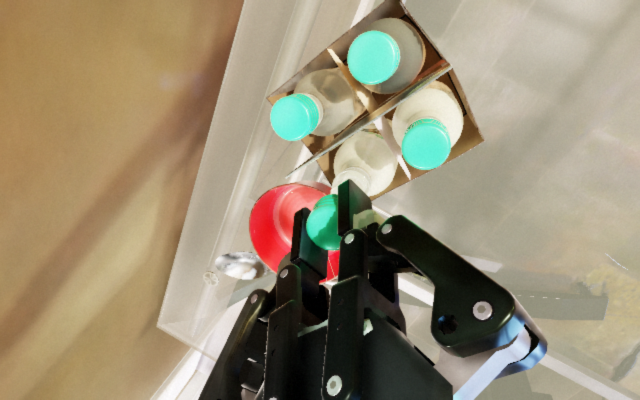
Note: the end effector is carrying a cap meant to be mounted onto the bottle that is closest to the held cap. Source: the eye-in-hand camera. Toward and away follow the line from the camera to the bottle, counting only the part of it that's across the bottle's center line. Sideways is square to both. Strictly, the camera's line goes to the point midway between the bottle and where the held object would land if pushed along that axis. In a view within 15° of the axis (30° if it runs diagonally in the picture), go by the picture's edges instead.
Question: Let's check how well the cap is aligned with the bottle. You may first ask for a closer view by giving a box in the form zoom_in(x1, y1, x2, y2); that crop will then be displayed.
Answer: zoom_in(290, 160, 390, 260)
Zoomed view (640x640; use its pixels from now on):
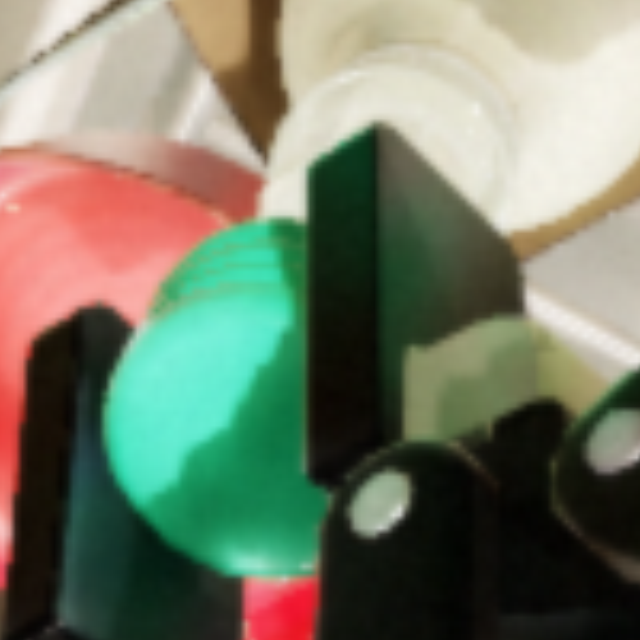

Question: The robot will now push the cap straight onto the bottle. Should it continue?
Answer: Not yet. Tilt the cap's rear end 4 deg to the left, pivoting on its leading end. Then guide it straight on.

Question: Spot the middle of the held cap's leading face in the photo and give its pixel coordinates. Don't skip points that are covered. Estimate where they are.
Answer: (296, 350)

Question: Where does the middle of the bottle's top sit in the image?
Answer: (354, 246)

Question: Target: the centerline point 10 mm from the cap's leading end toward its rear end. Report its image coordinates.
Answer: (273, 406)

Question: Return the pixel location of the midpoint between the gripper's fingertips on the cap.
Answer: (279, 303)

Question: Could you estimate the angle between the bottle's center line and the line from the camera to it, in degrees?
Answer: 25

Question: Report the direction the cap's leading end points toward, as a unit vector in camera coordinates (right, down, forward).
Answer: [0.23, -0.42, 0.88]

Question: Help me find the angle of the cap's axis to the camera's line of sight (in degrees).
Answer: 29

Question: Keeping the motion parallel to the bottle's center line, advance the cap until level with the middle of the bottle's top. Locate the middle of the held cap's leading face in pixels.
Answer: (358, 245)
